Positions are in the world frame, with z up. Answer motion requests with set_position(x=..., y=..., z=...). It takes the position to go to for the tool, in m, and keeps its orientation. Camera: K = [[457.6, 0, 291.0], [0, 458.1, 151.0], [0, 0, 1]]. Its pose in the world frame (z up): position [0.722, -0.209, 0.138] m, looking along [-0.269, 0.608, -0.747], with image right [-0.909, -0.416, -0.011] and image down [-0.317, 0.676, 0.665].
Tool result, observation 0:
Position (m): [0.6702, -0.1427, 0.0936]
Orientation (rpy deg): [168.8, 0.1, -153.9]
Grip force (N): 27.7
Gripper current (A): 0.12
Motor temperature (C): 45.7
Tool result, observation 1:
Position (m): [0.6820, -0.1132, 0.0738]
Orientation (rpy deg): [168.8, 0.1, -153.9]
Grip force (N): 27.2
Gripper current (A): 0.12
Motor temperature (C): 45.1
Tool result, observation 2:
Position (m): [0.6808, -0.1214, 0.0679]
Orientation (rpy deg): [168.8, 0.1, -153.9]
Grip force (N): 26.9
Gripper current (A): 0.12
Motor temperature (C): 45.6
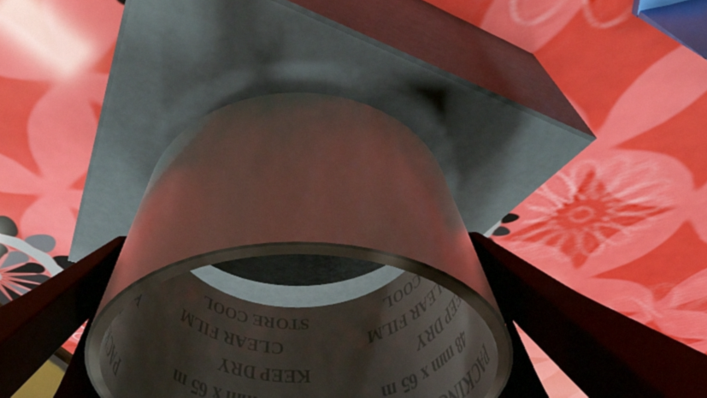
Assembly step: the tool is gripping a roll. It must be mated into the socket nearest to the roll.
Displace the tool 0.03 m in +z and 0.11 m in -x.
set_position(x=0.5708, y=-0.1214, z=0.0979)
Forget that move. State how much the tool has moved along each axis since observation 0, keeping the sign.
[0.0106, 0.0213, -0.0257]
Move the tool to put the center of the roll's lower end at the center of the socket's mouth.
set_position(x=0.6778, y=-0.1151, z=0.0570)
